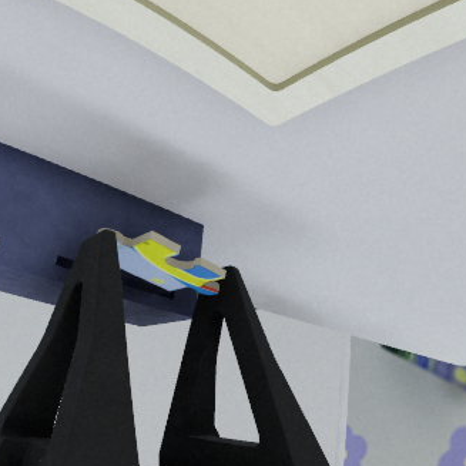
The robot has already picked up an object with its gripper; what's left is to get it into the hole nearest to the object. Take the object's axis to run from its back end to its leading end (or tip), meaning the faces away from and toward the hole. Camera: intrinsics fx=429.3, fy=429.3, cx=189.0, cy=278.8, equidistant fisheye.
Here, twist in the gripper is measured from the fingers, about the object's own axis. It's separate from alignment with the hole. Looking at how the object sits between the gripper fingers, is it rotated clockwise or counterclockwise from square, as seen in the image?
Clockwise
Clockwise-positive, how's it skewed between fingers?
+10.9°
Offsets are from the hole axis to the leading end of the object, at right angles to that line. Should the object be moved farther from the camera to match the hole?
No
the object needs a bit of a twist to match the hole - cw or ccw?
ccw
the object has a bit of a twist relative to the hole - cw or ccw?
cw
